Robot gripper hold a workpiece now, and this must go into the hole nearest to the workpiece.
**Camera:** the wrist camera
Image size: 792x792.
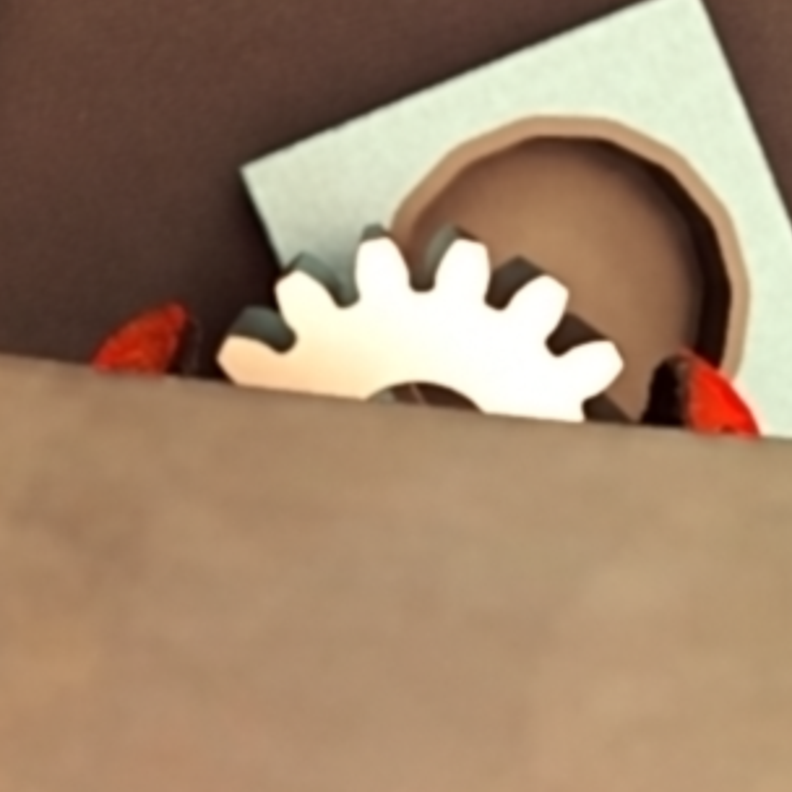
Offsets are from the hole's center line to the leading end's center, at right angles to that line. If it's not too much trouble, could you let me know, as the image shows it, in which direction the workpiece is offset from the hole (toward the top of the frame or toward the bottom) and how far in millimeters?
Toward the bottom of the frame, 9.1 mm
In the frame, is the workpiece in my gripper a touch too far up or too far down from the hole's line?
down
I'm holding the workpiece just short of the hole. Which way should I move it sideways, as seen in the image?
Right.
